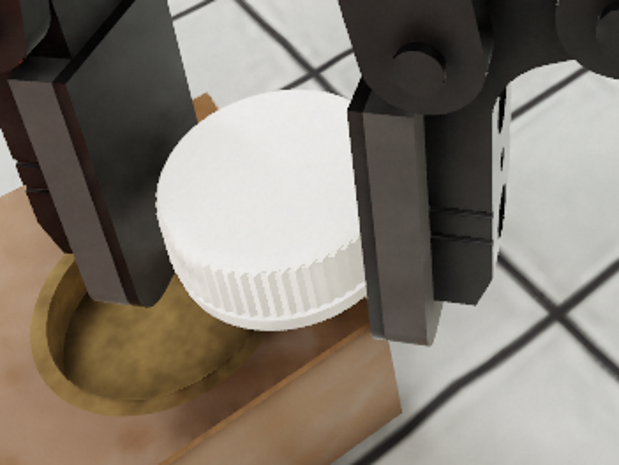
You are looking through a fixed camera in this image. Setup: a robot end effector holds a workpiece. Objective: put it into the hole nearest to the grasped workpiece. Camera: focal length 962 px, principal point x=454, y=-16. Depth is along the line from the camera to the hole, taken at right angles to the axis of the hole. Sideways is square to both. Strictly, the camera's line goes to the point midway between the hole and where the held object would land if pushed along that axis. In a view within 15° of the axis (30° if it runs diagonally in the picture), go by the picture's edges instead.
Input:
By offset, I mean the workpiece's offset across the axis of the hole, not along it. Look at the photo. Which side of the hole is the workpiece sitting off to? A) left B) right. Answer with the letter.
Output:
B
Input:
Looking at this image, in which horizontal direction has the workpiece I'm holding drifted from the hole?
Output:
To the right.
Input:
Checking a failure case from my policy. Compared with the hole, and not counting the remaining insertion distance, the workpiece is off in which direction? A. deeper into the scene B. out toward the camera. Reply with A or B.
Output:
B
